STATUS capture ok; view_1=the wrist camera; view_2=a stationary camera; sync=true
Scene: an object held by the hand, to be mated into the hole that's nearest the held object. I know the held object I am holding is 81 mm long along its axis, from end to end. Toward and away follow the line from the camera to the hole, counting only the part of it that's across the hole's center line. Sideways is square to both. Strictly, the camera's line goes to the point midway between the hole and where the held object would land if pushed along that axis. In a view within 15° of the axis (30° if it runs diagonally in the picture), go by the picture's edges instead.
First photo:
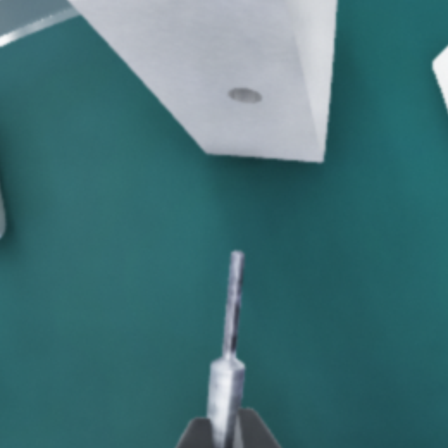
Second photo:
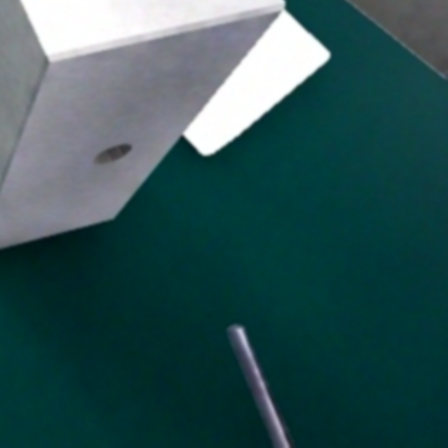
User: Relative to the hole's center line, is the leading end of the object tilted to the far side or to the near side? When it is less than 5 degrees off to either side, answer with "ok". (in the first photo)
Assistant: near side
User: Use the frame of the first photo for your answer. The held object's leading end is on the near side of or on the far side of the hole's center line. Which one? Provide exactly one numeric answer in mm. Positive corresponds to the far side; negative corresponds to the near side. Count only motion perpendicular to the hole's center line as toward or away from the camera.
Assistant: -3.8
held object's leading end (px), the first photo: (238, 251)
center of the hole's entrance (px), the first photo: (245, 95)
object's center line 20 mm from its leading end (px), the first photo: (227, 370)
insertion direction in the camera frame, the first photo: [0.16, -0.98, 0.09]
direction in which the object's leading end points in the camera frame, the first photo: [0.08, -0.99, -0.09]
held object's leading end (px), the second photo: (233, 325)
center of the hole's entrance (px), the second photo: (112, 154)
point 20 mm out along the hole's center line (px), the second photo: (171, 276)
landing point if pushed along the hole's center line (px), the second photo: (139, 140)
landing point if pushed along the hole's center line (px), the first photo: (261, 89)
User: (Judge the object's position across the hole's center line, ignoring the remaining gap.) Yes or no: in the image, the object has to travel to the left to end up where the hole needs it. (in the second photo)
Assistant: Yes
